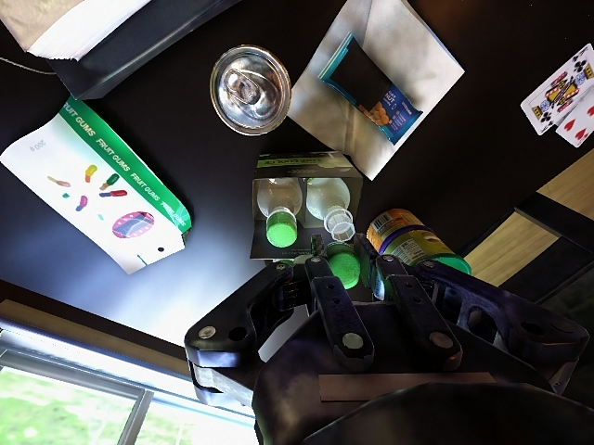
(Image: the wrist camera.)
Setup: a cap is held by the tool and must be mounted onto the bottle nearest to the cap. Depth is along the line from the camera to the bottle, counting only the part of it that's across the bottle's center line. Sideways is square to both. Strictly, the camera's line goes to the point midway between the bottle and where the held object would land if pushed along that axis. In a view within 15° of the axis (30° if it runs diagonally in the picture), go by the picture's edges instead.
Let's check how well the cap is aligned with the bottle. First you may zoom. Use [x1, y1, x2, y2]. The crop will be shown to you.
[270, 190, 380, 300]
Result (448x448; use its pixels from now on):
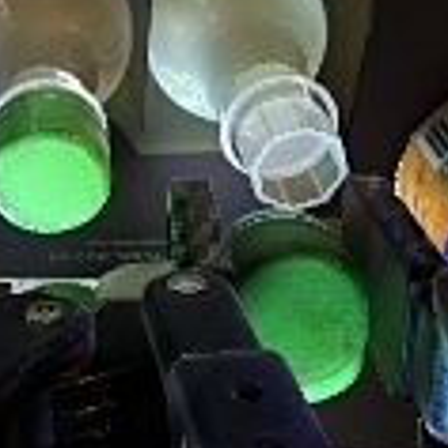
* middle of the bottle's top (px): [299, 170]
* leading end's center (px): [275, 279]
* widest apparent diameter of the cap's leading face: 150 px
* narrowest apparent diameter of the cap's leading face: 138 px
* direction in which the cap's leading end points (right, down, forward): [-0.01, -0.22, 0.97]
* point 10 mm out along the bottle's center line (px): [311, 196]
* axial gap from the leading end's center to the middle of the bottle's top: 0.0367 m
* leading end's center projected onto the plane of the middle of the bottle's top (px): [235, 168]
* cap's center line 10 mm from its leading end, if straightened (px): [289, 316]
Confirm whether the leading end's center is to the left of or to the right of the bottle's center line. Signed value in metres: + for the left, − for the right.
0.0119
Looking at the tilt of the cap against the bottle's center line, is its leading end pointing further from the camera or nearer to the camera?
further
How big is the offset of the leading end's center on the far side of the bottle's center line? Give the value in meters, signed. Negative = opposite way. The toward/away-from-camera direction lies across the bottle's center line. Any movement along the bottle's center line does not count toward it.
-0.0063
